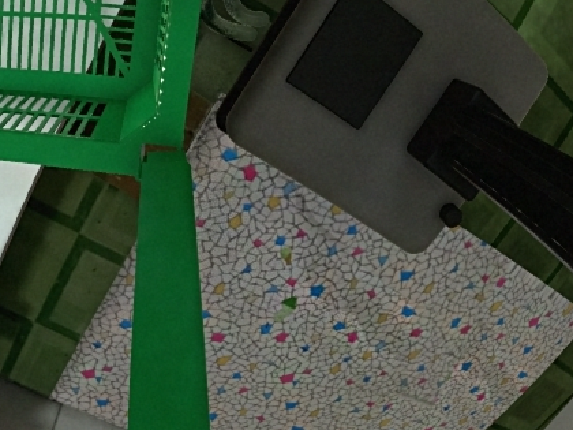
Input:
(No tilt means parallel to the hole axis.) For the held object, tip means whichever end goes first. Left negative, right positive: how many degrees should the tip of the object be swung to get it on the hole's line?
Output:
6°
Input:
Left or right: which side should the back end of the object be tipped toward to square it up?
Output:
Left
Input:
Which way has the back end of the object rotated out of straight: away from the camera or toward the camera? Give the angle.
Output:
Away from the camera, 13°
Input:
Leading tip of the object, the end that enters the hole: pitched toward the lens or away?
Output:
Toward the lens
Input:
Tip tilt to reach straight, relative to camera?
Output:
13° away from the camera.
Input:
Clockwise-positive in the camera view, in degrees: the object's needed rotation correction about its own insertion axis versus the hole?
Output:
8°
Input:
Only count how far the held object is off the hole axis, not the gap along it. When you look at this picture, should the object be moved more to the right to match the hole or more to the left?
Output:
left
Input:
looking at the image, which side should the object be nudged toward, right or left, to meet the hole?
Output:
left
